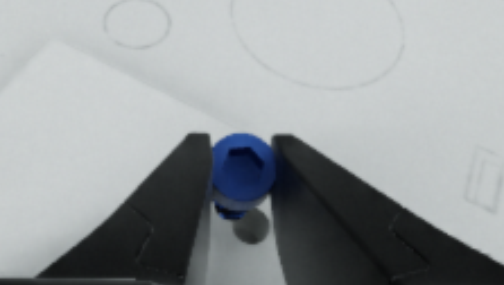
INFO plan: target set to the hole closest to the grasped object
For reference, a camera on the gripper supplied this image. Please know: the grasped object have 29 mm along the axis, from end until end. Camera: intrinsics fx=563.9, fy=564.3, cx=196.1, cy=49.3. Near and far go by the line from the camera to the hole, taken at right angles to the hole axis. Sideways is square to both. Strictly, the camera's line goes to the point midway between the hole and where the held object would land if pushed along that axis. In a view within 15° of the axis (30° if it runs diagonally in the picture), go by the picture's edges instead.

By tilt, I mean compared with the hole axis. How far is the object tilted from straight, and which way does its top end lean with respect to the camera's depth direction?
11.2 degrees, top end toward the camera
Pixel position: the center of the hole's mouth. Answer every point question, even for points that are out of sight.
(250, 224)
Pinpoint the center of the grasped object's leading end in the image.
(231, 201)
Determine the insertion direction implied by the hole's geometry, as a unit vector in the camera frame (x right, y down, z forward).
[-0.08, 0.63, 0.78]
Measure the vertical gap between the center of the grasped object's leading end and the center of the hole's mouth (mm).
9.1
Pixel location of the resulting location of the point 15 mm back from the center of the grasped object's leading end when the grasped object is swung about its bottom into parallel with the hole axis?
(240, 171)
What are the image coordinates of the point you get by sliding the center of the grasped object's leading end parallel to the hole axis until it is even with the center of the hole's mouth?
(226, 217)
